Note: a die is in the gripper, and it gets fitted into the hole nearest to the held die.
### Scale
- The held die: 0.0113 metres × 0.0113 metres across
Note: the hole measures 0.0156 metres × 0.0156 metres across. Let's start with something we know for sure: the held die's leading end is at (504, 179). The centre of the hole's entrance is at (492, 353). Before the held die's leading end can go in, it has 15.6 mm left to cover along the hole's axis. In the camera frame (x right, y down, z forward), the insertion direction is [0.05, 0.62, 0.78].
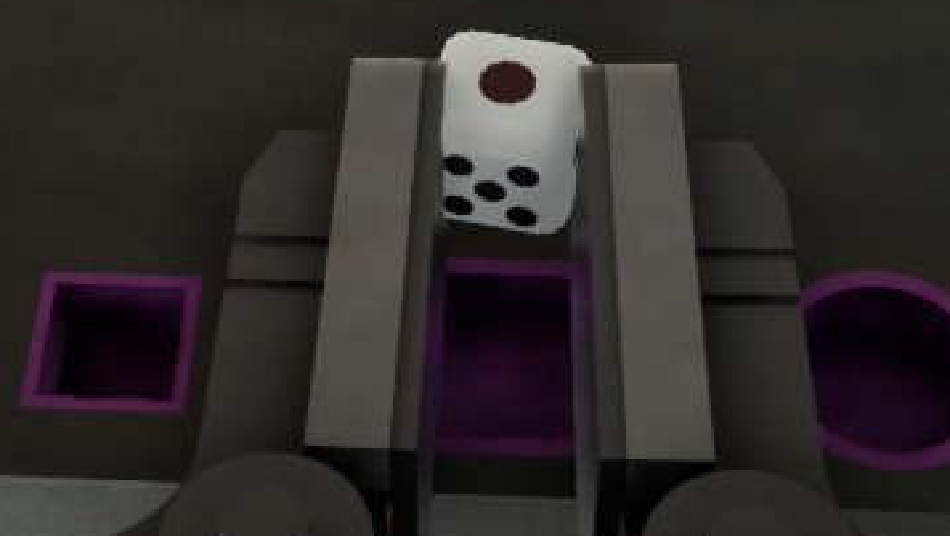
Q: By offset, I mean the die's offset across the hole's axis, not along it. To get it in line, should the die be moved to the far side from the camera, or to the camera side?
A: To the camera side, 5 mm.

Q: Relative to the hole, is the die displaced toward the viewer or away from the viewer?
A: Away from the viewer
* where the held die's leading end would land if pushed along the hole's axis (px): (500, 298)
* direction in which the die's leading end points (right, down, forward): [0.05, 0.61, 0.79]
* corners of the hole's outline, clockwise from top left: (400, 271), (589, 277), (591, 441), (389, 433)
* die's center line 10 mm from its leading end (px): (506, 93)

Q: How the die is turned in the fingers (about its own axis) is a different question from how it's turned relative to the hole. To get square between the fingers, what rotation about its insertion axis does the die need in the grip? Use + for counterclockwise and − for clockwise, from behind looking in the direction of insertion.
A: 10.8°

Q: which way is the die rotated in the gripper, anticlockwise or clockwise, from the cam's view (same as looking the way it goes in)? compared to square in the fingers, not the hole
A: clockwise

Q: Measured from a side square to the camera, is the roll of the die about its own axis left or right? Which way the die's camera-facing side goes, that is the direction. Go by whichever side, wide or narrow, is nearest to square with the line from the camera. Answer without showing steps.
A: left

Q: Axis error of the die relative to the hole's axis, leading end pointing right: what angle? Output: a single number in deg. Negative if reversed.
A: +0.3
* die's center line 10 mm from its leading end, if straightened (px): (507, 92)

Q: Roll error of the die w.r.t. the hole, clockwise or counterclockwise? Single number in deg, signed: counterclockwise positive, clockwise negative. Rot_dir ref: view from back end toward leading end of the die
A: -10.7

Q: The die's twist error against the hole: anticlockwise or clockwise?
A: The twist error is clockwise.
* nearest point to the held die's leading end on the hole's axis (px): (495, 236)
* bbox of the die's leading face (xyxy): [418, 114, 589, 248]
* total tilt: 0.6°
